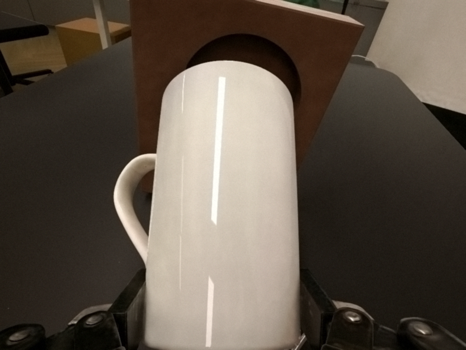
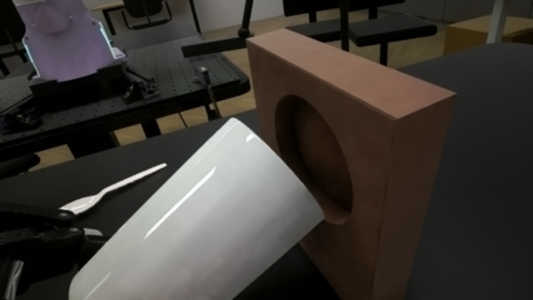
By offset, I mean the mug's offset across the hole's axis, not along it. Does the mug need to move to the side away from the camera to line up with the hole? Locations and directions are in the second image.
No

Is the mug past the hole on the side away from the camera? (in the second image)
Yes

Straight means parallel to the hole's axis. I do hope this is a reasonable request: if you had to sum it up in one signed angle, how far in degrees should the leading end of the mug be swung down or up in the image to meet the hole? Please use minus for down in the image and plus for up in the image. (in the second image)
-20°

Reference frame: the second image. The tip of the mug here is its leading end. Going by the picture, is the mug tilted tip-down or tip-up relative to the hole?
tip-up

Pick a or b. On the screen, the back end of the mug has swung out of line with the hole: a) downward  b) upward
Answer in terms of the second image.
a

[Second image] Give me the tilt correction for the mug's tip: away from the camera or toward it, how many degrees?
Away from the camera, 12°

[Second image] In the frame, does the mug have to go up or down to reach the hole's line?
It has to go down in the frame.

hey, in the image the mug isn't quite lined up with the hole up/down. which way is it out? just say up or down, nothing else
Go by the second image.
up
